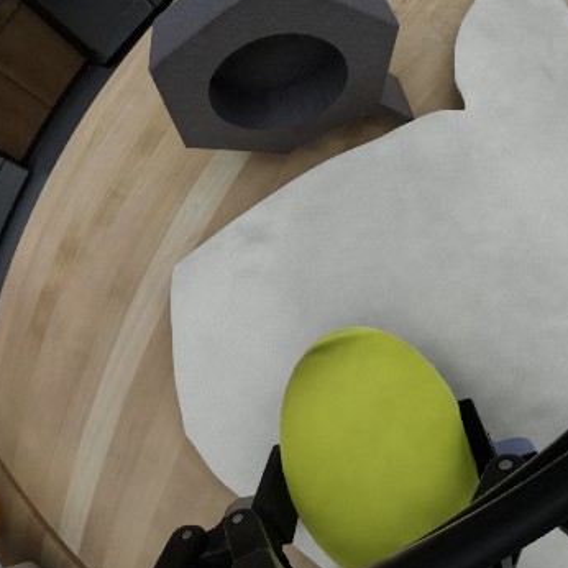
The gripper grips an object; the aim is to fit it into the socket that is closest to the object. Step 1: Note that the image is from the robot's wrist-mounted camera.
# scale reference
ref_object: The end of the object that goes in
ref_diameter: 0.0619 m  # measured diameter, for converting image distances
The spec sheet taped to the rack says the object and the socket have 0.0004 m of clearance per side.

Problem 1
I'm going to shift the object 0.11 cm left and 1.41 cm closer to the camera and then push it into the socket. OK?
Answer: Yes. It's already straight, so go ahead.

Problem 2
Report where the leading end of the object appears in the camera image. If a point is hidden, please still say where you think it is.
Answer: (339, 329)

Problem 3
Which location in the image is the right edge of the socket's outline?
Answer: (348, 72)

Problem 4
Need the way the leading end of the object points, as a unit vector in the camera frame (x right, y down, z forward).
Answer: [-0.28, -0.95, 0.12]

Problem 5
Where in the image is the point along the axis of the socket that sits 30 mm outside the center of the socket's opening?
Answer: (290, 137)

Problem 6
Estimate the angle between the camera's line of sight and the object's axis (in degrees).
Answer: 83°

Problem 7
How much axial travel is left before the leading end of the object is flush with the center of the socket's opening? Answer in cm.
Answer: 10.85 cm

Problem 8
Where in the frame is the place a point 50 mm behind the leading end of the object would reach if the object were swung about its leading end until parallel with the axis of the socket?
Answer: (374, 455)

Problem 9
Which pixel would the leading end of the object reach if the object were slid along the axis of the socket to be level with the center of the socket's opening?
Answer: (285, 105)
